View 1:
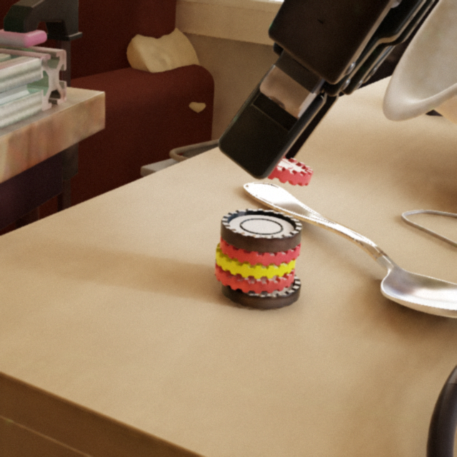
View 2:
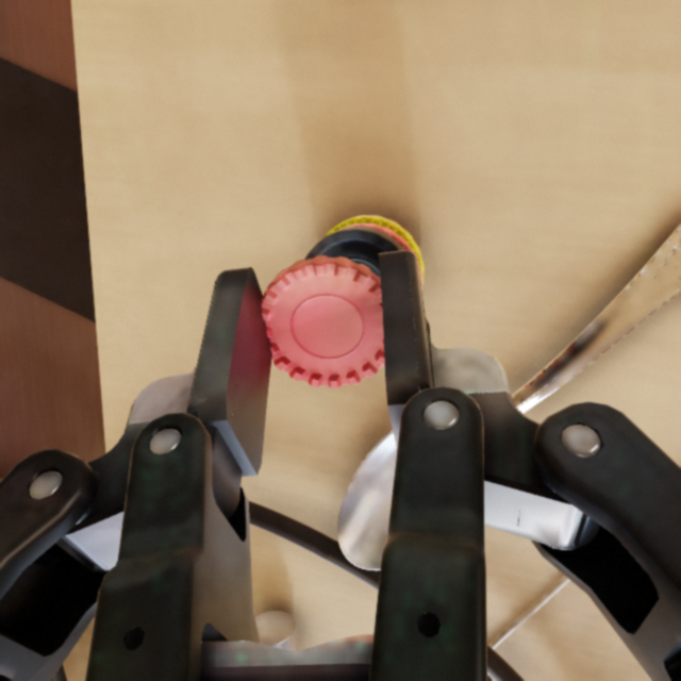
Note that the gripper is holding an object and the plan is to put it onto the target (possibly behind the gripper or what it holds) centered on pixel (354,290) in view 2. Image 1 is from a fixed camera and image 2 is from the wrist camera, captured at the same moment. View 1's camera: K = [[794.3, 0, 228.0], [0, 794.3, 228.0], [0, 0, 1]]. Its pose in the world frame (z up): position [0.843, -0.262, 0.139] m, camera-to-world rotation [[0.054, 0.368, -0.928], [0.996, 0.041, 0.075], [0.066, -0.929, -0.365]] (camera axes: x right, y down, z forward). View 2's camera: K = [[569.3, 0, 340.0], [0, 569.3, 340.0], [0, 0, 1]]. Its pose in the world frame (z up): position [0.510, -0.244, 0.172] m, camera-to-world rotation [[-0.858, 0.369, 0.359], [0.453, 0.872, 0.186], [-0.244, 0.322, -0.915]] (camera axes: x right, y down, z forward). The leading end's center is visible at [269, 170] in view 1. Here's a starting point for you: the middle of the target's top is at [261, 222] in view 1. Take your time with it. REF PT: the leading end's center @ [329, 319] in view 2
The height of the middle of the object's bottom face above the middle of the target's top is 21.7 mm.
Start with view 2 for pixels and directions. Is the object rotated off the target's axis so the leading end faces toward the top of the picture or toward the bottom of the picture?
Up

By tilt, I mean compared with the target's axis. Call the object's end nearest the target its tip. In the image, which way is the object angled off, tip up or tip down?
Tip up
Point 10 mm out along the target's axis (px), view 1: [263, 198]
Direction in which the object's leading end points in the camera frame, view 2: [0.06, -0.51, 0.86]

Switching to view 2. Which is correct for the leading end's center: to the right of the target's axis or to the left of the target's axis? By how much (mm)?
1.1 mm left
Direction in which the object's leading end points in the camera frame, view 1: [-0.31, 0.91, 0.26]
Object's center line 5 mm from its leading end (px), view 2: [327, 330]
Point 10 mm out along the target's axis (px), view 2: [345, 300]
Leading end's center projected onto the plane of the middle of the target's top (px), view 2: [350, 295]

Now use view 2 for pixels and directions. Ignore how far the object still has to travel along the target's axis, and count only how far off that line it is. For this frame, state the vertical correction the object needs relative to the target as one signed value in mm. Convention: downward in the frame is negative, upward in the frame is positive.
+1.5 mm

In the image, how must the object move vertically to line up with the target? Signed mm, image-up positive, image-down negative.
+1.5 mm
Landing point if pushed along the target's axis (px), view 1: [264, 224]

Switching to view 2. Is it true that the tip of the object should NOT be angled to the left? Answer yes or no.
yes

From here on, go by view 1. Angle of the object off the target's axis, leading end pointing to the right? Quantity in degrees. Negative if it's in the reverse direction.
-14

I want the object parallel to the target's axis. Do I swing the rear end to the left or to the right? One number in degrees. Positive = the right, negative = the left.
-14
